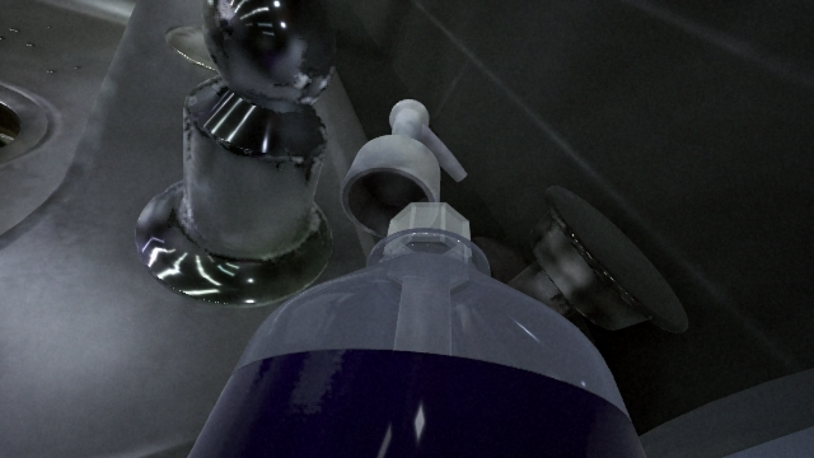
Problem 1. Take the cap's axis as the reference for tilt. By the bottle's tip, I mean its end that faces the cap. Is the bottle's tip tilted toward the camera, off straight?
No.

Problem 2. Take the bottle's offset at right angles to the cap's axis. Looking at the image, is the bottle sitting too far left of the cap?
No

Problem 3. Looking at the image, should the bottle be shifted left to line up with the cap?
Yes

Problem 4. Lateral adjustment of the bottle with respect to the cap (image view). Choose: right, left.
Left
